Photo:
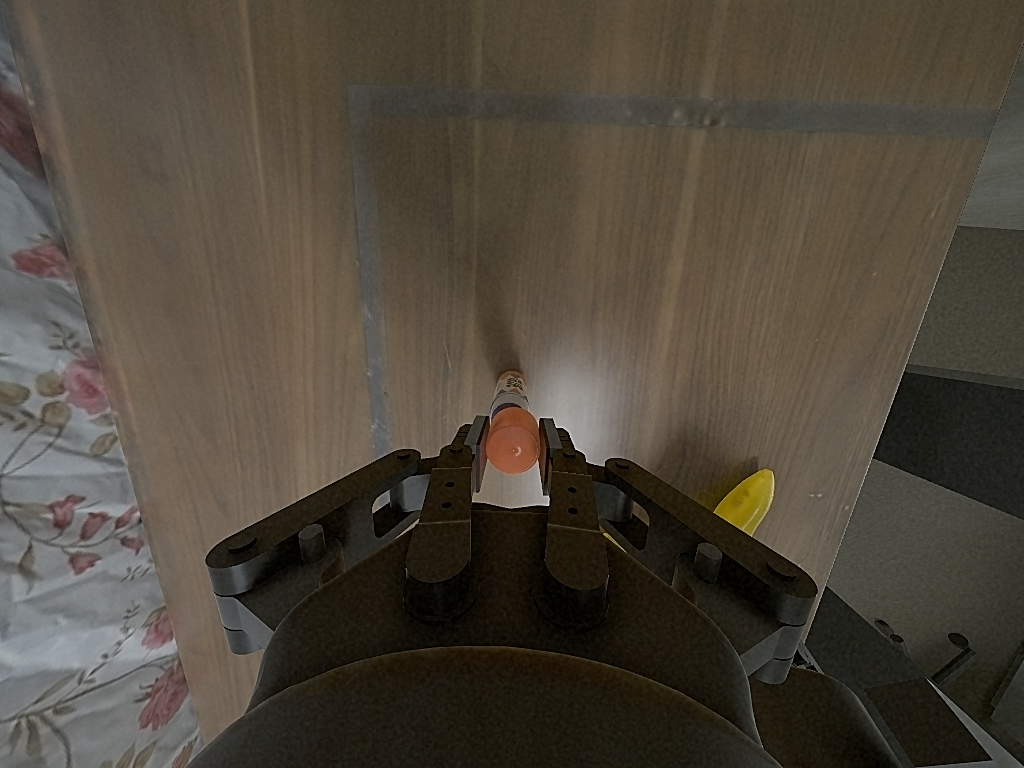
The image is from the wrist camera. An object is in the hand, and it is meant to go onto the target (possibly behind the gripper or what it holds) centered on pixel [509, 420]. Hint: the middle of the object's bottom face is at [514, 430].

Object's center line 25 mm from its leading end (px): [512, 450]
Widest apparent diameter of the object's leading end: 49 px
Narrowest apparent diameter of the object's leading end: 45 px
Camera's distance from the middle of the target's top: 19.0 cm
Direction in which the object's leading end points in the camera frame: [0.03, -0.23, 0.97]
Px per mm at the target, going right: 1.6
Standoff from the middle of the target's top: 21 mm
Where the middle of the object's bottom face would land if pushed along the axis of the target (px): [514, 417]
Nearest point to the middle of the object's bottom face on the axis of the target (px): [508, 433]
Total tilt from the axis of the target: 1°
